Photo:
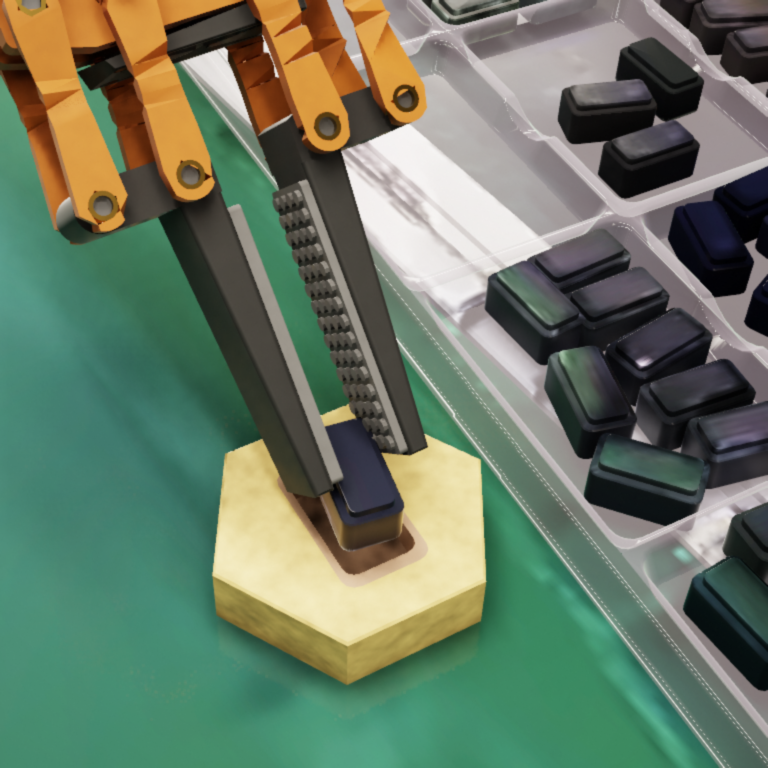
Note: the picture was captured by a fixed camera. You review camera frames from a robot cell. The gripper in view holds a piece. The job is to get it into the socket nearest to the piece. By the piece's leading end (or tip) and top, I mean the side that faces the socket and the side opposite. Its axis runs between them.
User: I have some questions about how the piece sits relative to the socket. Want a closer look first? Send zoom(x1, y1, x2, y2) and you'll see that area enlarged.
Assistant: zoom(260, 440, 520, 700)
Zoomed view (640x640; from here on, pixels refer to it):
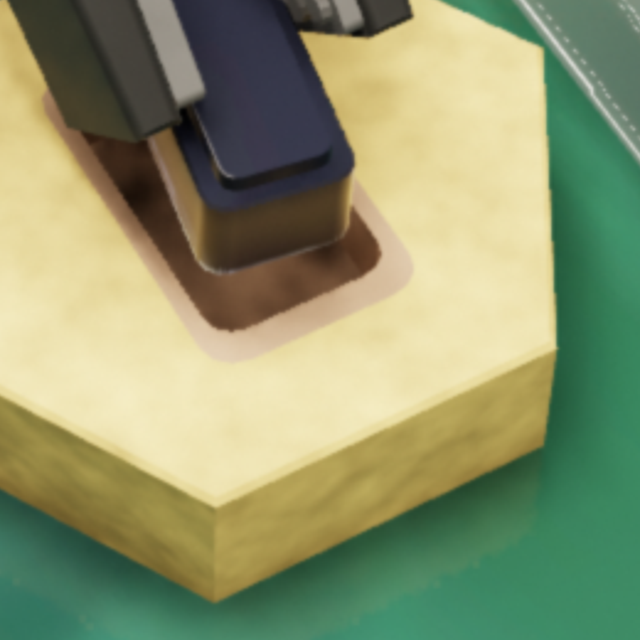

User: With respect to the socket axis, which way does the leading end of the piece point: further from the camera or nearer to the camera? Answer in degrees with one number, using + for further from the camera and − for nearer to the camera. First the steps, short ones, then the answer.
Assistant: If it were straight, the piece would be seen about 38° from end-on
It's seen about 34° from end-on
Its top leans 38 - 34 = 4° nearer to the camera, so its leading end points further from the camera
Answer: 4

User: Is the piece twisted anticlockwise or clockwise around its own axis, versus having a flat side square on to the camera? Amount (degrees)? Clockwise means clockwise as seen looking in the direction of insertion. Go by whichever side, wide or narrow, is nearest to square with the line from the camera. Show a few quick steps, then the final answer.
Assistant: Across its leading end, its midline runs from (155, 163) to (303, 121)
Square to the camera, that would run from (150, 137) to (308, 147)
So it's rolled about 23° anticlockwise
Answer: Anticlockwise, 23°

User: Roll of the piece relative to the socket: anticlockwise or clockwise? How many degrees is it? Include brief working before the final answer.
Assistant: Across its leading end, its midline runs from (155, 163) to (303, 121)
Matched to the socket, that would run from (159, 172) to (298, 112)
So it's rolled about 9° clockwise
Answer: Clockwise, 9°
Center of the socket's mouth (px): (224, 182)
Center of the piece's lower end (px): (229, 142)
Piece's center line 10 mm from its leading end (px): (233, 80)
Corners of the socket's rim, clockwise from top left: (62, 104), (230, 33), (393, 262), (218, 341)
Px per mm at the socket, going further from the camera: 8.6
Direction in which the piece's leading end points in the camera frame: [-0.05, 0.62, 0.79]
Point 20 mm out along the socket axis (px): (227, 45)
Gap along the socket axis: 5.9 mm
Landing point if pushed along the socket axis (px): (228, 181)
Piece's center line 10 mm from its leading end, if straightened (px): (230, 73)
